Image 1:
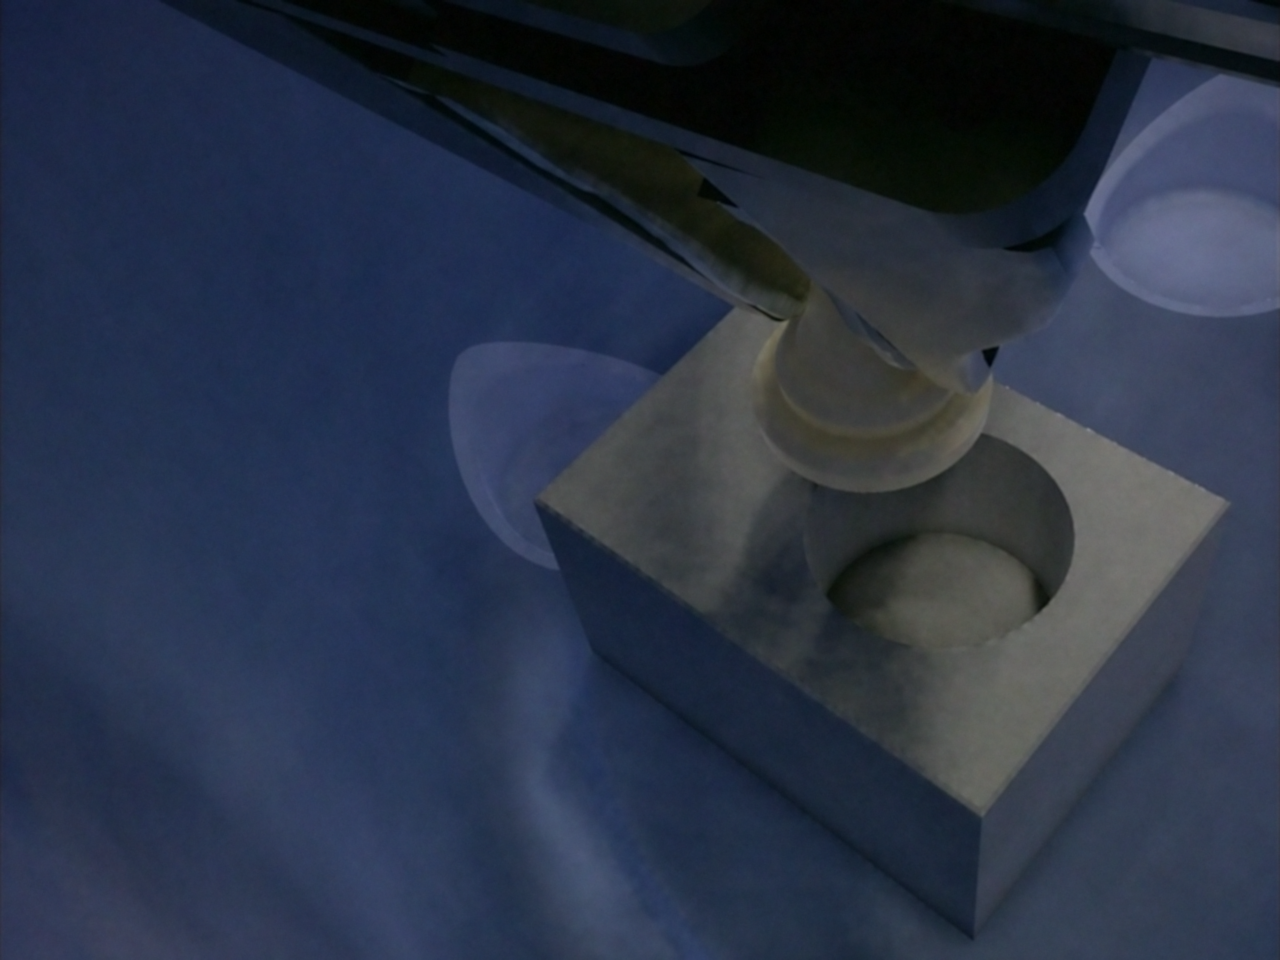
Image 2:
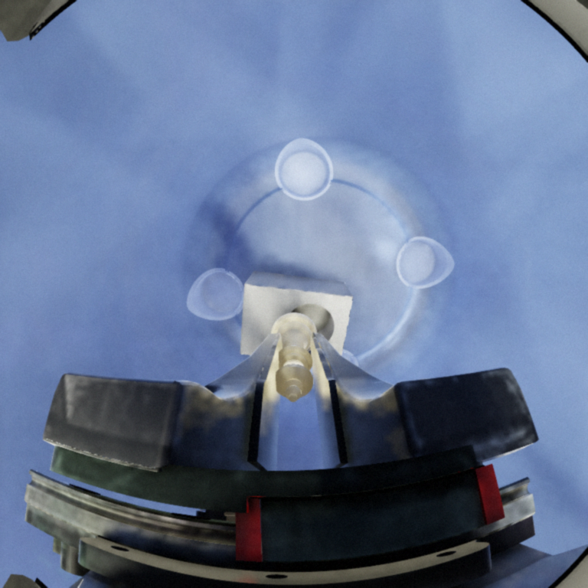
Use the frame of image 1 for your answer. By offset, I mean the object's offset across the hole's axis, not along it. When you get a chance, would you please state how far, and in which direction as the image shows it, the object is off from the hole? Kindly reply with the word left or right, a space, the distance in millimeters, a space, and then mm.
left 6.9 mm
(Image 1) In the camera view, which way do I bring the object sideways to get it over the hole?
To the right
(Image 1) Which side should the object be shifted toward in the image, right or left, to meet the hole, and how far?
Right, 6.9 mm
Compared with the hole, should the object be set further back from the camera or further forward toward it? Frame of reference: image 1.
Further forward
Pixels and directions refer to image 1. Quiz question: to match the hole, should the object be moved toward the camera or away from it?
Toward it
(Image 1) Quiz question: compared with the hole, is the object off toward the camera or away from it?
Away from it
